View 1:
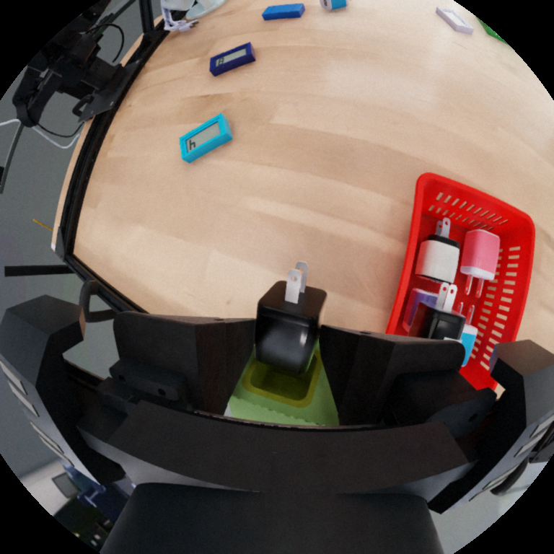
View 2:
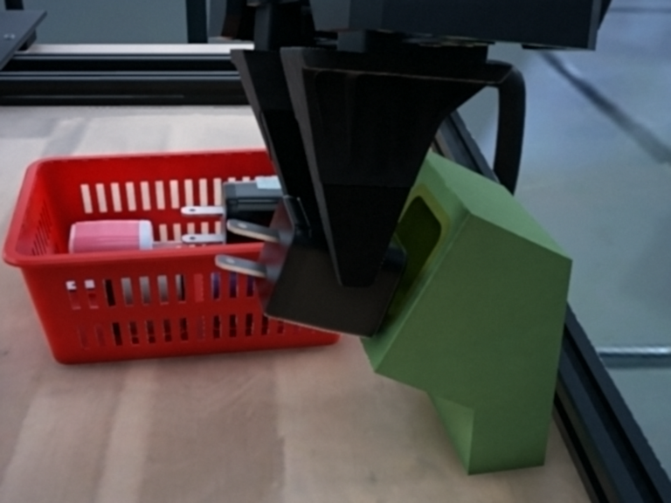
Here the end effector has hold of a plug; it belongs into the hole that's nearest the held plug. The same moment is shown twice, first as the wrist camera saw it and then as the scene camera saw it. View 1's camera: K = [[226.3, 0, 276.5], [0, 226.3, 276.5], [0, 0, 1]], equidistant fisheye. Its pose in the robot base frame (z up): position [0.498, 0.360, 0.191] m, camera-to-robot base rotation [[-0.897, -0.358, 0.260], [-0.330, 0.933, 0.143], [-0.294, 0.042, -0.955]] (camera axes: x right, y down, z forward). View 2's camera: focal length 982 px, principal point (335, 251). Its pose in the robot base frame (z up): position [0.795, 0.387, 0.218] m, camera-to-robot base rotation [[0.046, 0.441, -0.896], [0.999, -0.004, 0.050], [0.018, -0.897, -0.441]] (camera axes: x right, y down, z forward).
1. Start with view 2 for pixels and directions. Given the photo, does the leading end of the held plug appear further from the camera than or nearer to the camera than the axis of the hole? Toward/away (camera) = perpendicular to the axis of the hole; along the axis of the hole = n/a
further
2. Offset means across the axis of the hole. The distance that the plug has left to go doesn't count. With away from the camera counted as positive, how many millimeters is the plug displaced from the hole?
1 mm
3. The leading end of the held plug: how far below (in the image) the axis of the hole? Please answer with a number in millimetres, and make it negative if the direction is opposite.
11
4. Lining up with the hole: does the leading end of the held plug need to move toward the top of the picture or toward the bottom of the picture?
up
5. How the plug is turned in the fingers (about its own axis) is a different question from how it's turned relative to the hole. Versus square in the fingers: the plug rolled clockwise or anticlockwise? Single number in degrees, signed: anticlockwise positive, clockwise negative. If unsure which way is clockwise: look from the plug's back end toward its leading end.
-16
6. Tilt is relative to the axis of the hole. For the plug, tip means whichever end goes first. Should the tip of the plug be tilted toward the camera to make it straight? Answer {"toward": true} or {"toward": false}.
{"toward": false}
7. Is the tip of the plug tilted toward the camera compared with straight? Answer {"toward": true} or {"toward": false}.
{"toward": true}
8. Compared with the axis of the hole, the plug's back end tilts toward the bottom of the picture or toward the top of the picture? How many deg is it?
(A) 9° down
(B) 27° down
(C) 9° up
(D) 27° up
A
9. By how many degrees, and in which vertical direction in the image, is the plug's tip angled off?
9° up
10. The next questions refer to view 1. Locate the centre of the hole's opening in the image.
(285, 369)
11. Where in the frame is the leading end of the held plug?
(287, 352)
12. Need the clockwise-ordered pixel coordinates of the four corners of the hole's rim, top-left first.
(269, 341), (319, 355), (304, 402), (246, 384)
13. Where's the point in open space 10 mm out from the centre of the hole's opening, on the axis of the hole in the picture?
(286, 359)
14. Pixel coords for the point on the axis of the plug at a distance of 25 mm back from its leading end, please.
(292, 319)
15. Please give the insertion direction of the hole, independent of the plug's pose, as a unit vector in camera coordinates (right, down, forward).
[-0.04, 0.84, 0.54]
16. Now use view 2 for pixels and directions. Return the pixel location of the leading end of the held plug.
(384, 280)
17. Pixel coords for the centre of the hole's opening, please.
(404, 253)
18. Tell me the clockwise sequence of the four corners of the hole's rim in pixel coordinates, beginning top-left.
(417, 190), (445, 229), (390, 320), (368, 274)
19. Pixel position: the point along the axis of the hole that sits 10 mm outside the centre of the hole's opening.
(378, 242)
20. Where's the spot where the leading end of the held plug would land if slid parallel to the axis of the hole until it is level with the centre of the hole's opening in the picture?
(390, 282)
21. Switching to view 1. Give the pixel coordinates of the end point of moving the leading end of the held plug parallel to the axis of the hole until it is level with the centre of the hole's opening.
(286, 355)
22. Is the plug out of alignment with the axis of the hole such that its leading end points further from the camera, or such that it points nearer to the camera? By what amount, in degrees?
9° nearer
